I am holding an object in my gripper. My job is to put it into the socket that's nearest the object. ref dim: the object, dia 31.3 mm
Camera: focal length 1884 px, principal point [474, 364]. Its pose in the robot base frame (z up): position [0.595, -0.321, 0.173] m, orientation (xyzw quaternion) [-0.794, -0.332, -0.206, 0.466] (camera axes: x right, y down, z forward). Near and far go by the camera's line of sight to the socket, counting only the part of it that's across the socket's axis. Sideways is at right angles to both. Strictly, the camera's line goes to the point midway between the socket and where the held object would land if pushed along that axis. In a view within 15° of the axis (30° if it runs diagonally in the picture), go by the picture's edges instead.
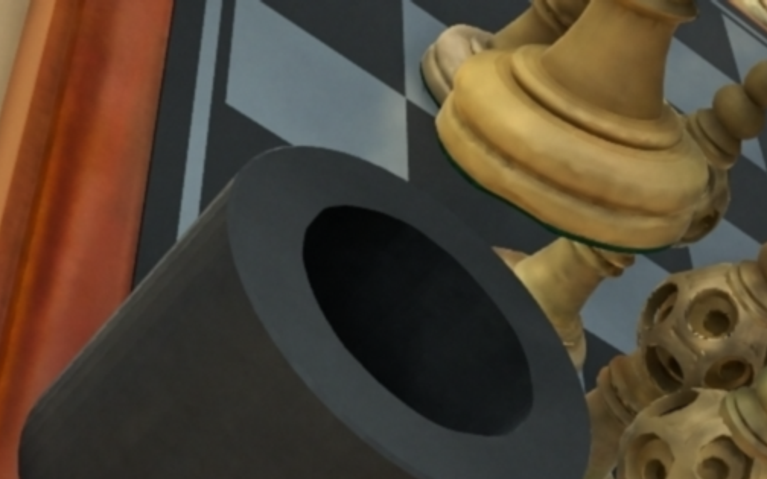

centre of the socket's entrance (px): [421, 318]
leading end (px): [558, 181]
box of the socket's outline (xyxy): [303, 205, 533, 435]
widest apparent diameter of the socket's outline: 293 px
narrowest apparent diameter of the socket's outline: 141 px
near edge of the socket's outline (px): [366, 372]
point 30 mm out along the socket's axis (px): [587, 154]
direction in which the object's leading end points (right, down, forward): [-0.37, 0.81, 0.46]
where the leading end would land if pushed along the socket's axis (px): [423, 315]
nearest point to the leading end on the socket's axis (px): [557, 183]
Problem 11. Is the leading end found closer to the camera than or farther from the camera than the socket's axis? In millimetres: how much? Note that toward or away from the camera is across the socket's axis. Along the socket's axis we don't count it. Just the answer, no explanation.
0.7 mm farther
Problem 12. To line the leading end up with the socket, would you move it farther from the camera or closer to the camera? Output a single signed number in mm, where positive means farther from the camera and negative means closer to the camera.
-0.7
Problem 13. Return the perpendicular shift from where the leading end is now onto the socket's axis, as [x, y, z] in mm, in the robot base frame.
[0.1, -0.7, 0.0]
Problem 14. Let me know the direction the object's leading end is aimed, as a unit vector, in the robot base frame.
[0.33, 0.00, -0.94]
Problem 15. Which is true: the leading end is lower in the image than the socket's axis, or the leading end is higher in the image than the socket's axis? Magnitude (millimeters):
0.1 mm higher
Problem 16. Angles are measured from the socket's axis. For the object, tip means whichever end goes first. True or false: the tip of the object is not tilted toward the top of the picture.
True
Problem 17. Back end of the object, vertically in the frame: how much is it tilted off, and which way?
19°, up
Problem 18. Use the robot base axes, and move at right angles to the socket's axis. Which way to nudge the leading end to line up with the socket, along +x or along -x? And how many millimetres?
0.1 mm +x
